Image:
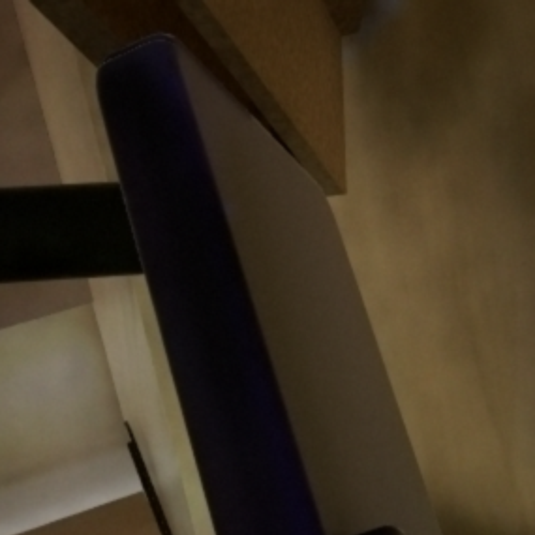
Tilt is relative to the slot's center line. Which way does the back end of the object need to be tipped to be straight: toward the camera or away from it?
The back end needs to be tipped away from the camera.
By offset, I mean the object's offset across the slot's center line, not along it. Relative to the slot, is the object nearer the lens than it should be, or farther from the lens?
Nearer
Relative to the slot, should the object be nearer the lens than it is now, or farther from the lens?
Farther
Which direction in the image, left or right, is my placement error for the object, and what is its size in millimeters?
Right, 2.9 mm
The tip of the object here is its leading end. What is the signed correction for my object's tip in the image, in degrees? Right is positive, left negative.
16°
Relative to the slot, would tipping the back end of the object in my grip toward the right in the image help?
No
